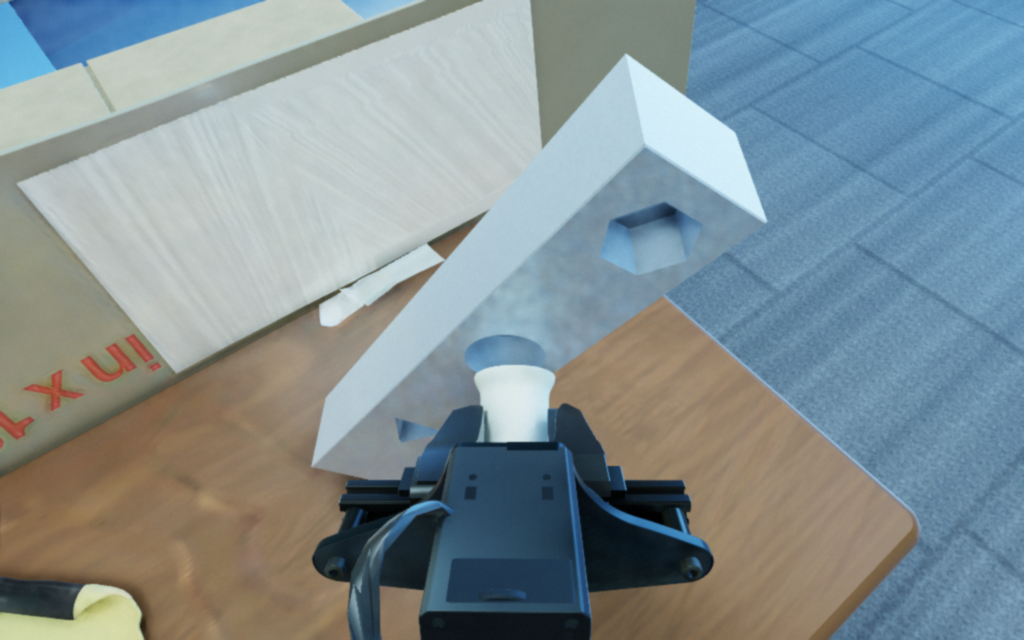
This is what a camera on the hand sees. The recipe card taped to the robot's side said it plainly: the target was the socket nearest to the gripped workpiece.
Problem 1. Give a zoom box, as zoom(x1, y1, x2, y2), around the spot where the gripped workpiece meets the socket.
zoom(440, 230, 640, 430)
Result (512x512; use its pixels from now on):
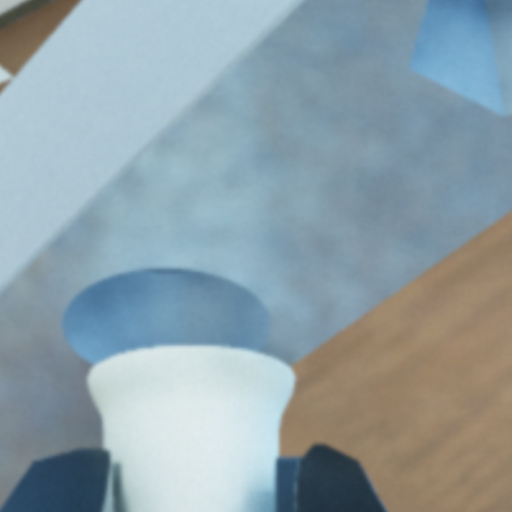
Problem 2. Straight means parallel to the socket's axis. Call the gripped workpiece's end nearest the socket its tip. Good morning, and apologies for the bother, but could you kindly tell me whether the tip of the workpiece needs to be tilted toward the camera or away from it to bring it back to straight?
Away
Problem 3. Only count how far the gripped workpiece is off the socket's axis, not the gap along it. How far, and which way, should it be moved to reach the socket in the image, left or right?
4 mm left
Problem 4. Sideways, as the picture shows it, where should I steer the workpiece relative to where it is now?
Further left
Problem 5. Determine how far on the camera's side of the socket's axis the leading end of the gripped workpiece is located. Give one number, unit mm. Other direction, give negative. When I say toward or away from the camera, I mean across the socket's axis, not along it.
2
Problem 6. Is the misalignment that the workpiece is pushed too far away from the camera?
No
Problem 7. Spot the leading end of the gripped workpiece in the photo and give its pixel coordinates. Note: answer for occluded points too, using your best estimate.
(191, 377)
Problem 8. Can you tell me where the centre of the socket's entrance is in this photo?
(166, 327)
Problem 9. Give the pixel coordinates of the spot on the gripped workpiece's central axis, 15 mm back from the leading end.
(191, 479)
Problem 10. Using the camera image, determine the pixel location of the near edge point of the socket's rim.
(166, 268)
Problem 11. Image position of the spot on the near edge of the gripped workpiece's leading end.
(192, 344)
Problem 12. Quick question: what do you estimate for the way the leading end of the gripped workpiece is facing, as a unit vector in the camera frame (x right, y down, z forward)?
[0.00, -0.92, 0.39]
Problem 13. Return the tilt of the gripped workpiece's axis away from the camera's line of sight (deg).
72 deg
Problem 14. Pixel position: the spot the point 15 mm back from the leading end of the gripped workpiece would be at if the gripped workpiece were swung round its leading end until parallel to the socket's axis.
(191, 471)
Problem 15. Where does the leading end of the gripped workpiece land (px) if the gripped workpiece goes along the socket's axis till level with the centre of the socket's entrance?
(191, 320)
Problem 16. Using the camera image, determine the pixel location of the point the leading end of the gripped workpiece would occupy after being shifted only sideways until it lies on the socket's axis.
(166, 384)
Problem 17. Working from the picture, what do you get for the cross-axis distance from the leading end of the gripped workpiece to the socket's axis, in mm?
4 mm
